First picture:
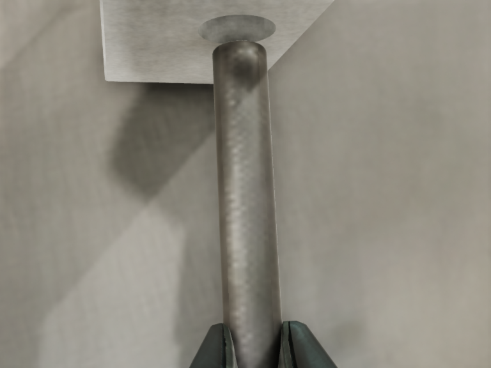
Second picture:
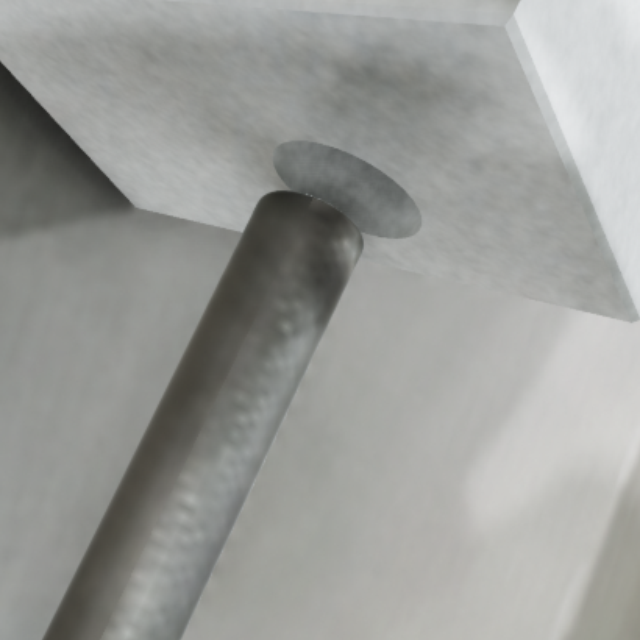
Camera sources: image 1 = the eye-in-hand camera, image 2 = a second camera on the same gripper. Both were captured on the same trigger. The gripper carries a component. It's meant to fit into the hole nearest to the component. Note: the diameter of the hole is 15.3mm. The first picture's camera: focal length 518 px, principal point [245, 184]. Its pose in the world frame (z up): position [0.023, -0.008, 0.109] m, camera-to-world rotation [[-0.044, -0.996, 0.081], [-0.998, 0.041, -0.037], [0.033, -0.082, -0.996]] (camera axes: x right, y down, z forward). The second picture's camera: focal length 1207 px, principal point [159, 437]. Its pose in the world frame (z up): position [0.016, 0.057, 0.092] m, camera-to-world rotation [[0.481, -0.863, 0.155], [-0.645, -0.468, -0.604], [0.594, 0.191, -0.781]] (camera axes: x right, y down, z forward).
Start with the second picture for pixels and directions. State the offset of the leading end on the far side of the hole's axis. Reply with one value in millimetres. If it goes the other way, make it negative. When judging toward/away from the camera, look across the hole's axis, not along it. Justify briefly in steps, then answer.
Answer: The second picture: leading end at [313, 220], hole at [345, 191]
The first picture: leading end at [239, 50], hole at [237, 30]
Let g be the gap along the axis, d the offset away from the second picture's camera, and s the offset to the right in the second picture
s ≈ -1.4 mm
In the second picture it looks 3.7 mm out along the axis: 0.92 g + 0.39 d = 3.7
In the first picture it looks 0.3 mm across the axis (right is positive): 0.61 d + 0.79 s = 0.3
Solving: g = 3.0 mm, d = 2.3 mm
So: 2.3
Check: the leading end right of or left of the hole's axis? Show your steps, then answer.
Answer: Leading end at [313, 220], hole at [345, 191]
Gap along the axis ≈ 3.1 mm
Pushed straight in, it lands at [328, 192]
Its miss has a component of 14.8 px left
Scale that way ≈ 10.67 px/mm
Offset = 14.8 / 10.67 = 1.4 mm
So: Left
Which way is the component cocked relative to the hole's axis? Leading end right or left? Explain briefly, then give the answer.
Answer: Leading end at [313, 220]
30 mm back along its center line: [177, 502]
If it were straight, that would be at [160, 497]
The difference has a component of 17.7 px right
At about 11.15 px/mm, that's 17.7 / 11.15 = 1.6 mm
Its tail end leans asin(1.6 / 30) = 3° that way, so its leading end points left
So: Left
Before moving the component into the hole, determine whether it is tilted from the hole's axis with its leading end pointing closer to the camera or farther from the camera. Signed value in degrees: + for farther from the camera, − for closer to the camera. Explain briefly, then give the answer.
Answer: Leading end at [313, 220]
30 mm back along its center line: [177, 502]
If it were straight, that would be at [160, 497]
The difference has a component of 2.4 px closer to the camera
At about 1.27 px/mm, that's 2.4 / 1.27 = 1.9 mm
Its tail end leans asin(1.9 / 30) = 4° that way, so its leading end points farther from the camera
So: 4
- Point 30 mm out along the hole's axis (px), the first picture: [243, 182]
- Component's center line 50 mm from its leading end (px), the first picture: [251, 304]
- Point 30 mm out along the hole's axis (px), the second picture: [192, 471]
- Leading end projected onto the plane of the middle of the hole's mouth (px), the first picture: [238, 35]
